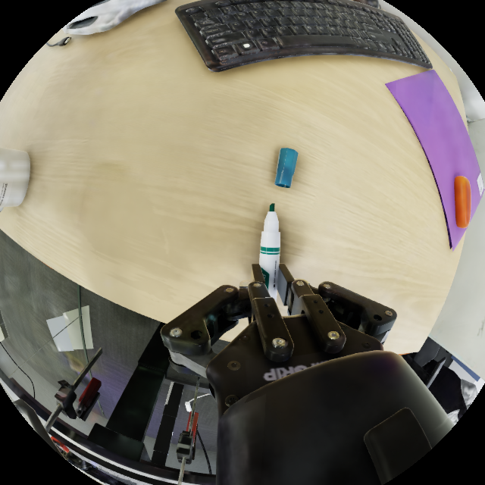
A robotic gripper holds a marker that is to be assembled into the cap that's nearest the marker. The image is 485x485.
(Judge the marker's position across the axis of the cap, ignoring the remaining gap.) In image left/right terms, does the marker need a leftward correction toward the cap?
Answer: No
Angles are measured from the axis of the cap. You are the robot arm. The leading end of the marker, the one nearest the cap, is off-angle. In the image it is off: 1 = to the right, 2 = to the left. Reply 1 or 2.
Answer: 2
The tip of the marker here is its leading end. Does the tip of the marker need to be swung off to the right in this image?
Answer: Yes.
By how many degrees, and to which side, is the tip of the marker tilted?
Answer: 9.6° to the left
